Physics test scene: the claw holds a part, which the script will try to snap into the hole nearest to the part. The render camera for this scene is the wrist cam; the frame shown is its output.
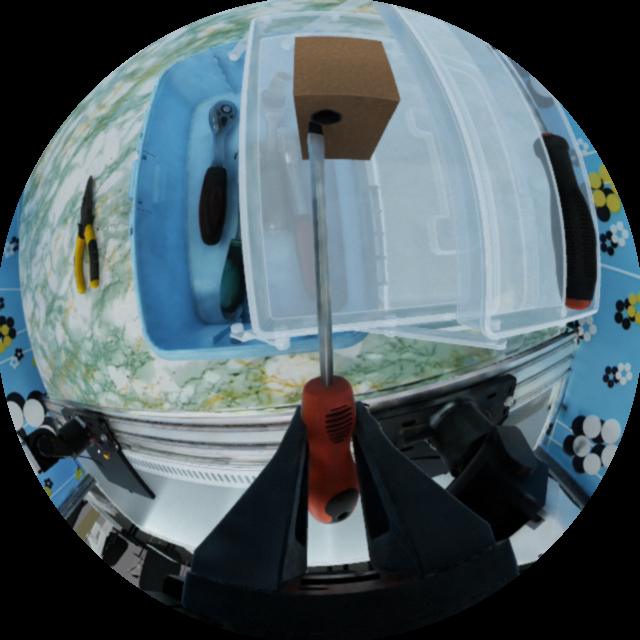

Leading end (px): (314, 123)
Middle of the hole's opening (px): (326, 117)
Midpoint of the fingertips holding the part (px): (329, 415)
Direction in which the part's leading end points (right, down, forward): [-0.04, -0.97, -0.23]
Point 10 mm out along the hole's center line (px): (327, 136)
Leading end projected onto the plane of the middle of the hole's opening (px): (314, 118)
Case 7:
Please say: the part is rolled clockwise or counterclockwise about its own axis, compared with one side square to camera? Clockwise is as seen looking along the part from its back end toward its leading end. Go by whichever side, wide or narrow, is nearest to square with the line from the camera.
Clockwise
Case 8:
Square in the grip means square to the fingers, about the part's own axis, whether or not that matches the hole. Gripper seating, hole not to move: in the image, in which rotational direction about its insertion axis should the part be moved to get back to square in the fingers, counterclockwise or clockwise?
Counterclockwise
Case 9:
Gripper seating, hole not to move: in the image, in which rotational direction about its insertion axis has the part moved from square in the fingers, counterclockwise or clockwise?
Clockwise
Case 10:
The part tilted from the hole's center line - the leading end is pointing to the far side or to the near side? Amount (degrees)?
0.8° to the near side
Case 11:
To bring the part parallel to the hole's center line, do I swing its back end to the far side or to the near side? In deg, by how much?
0.8° to the near side
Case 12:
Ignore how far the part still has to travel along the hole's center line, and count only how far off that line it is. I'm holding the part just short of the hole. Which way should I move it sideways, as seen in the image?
Right.
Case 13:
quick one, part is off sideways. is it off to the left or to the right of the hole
to the left
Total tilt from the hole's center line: 0.9°
